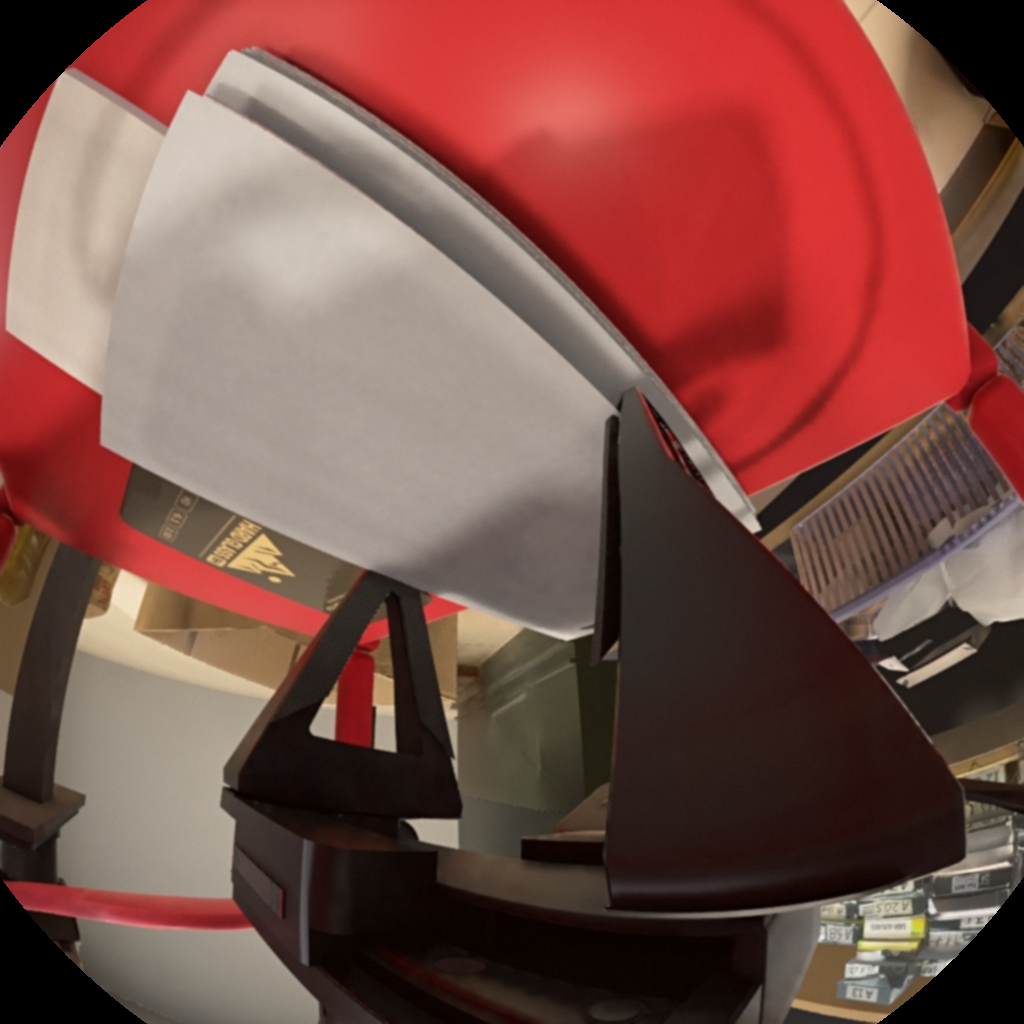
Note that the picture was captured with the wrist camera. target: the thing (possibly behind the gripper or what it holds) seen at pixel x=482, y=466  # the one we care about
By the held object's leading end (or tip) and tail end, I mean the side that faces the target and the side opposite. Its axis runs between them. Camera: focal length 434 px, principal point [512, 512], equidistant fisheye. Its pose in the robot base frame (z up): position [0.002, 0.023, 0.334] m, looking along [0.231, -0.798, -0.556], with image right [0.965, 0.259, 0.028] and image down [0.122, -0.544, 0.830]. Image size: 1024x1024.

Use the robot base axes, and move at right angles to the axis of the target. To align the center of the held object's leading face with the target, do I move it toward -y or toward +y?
+y

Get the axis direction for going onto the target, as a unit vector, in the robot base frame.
[0.00, 0.00, -1.00]

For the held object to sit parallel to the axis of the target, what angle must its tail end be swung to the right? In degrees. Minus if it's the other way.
+0.7

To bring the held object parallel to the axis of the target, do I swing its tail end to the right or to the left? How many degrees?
Right, 0.7°

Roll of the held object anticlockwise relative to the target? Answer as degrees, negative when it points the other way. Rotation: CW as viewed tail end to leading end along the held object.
-1.3

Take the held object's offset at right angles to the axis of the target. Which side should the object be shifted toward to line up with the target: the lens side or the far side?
the lens side

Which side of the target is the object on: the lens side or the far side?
the far side

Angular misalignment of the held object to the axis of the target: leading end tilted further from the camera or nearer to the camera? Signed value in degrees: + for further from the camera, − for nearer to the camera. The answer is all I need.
+0.4

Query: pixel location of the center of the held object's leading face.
[484, 521]

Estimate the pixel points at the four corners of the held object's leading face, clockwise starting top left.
[207, 93], [755, 574], [566, 638], [106, 440]

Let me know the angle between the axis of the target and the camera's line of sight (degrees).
50.2°

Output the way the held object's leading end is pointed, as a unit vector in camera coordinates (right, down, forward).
[-0.02, -0.83, 0.56]

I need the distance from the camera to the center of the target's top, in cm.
10.1 cm

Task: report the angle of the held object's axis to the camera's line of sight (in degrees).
57.1°

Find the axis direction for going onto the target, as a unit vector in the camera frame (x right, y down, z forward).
[-0.03, -0.83, 0.56]

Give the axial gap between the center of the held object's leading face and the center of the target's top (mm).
9.6 mm

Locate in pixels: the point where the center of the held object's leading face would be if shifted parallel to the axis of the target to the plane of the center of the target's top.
[484, 488]
